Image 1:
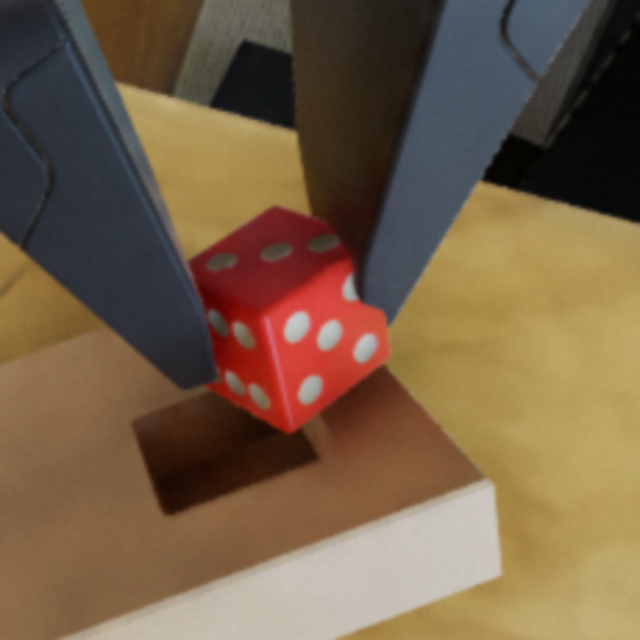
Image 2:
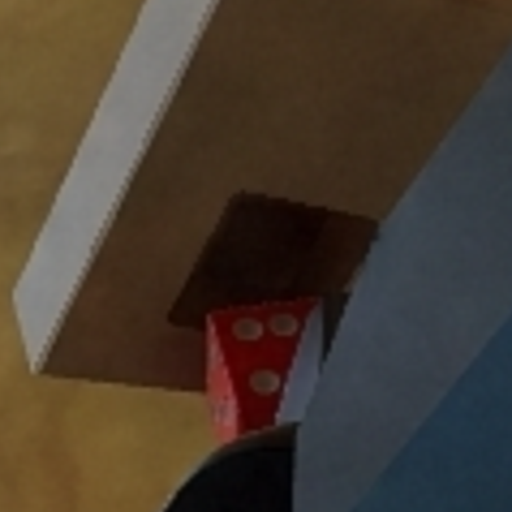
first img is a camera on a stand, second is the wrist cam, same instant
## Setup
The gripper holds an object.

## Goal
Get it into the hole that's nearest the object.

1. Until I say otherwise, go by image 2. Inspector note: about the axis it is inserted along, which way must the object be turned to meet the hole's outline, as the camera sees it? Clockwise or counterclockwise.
clockwise

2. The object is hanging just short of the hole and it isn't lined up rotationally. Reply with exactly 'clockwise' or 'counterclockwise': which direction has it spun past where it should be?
counterclockwise

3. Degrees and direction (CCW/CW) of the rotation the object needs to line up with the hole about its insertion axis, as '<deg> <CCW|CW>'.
24 CW

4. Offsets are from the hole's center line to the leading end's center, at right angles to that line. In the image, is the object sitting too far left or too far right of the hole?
Left

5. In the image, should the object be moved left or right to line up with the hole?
Right

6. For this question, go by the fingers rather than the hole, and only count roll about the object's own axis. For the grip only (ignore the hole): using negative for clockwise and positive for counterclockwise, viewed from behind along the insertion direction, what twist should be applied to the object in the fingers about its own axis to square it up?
-29°

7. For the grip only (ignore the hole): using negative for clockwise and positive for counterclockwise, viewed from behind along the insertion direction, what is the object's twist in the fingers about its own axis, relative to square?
29°

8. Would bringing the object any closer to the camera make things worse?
No

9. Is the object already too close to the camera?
No
